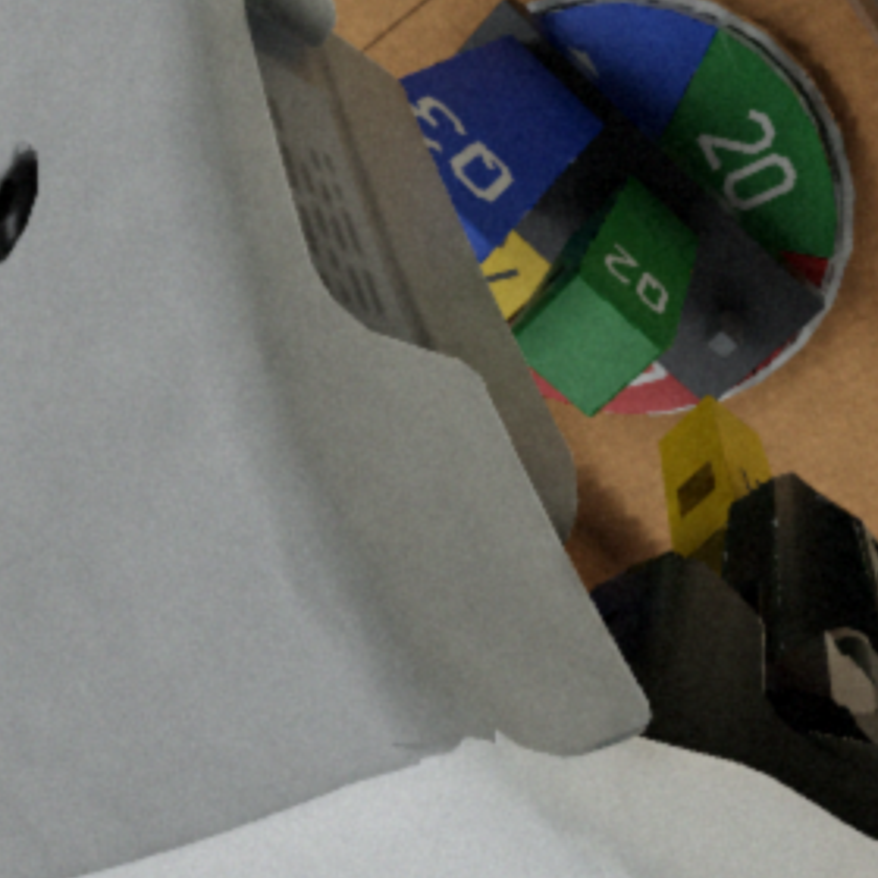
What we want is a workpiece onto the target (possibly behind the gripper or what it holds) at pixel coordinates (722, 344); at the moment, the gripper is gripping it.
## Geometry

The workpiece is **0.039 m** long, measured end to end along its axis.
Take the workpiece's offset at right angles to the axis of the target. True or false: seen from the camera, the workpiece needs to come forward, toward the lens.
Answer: True

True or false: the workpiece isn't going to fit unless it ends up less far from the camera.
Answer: True

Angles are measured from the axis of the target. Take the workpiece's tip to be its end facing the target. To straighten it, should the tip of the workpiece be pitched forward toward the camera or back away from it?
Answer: The tip should be pitched forward toward the camera.

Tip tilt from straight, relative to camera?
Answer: 5° away from the camera.

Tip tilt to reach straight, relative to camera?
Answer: 5° toward the camera.

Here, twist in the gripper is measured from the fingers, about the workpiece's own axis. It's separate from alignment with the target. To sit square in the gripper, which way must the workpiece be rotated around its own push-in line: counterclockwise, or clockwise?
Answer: It must be rotated clockwise, by 9 degrees.

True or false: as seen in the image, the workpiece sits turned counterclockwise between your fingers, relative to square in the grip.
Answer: True

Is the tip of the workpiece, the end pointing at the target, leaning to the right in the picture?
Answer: No

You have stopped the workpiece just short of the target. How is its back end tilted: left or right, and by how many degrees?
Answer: Right, 10°

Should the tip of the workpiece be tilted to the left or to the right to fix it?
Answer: The tip should be tilted to the right.
